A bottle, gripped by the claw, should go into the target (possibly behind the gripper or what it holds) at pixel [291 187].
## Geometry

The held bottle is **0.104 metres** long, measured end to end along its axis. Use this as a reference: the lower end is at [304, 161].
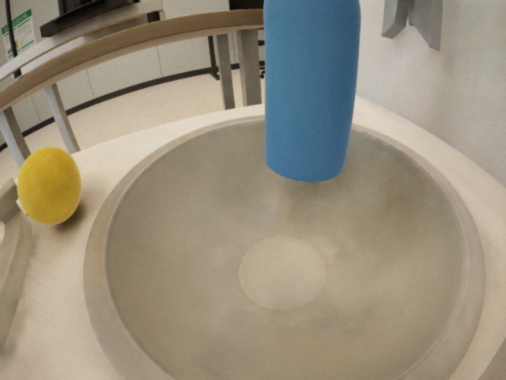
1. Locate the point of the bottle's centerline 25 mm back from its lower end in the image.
[309, 100]

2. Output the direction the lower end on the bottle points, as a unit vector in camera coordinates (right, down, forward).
[0.03, 0.81, 0.59]

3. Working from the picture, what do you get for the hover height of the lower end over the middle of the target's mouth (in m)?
0.0038

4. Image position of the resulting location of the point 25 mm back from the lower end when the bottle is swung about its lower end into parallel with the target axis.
[307, 101]

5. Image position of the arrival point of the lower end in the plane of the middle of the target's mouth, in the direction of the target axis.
[304, 169]

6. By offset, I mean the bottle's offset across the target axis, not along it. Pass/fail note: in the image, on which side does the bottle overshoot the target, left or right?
Right

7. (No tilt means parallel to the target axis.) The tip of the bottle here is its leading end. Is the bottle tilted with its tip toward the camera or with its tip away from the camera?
It's tilted 4° with its tip toward the camera.

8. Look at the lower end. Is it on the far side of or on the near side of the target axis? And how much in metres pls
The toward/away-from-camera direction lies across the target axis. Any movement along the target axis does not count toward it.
0.0130 m to the far side

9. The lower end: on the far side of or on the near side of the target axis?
Far side

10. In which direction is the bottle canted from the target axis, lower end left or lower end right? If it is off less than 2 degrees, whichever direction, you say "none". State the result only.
none

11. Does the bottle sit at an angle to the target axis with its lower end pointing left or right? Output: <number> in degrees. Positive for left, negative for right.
+2
